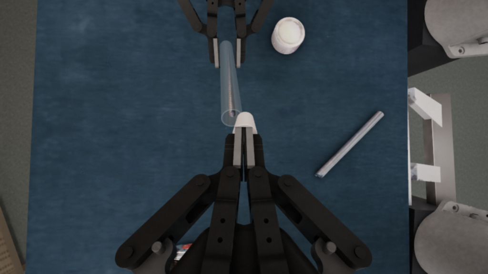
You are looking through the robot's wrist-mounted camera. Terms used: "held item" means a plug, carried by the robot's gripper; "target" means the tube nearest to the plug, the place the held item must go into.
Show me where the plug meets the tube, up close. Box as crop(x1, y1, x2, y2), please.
crop(200, 50, 300, 150)
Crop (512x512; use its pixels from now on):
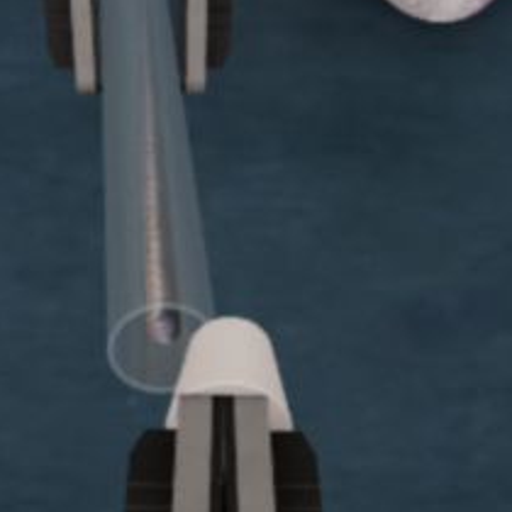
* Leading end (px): (230, 351)
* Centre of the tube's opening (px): (164, 351)
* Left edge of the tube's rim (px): (114, 357)
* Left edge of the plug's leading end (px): (188, 354)
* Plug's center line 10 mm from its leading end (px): (229, 382)
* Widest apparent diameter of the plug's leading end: 84 px
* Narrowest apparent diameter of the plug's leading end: 71 px
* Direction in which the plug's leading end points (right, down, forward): [0.01, -0.61, 0.79]
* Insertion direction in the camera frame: [-0.10, -0.68, 0.73]
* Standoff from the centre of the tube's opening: 5.4 mm
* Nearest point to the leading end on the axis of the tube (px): (165, 369)
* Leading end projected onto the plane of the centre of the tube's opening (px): (227, 333)
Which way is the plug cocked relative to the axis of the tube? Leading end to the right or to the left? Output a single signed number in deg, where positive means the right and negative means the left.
6
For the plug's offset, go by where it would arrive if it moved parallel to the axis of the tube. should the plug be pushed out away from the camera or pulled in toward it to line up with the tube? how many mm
pushed out away from the camera, 2.0 mm
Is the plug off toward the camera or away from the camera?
toward the camera
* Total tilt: 9°
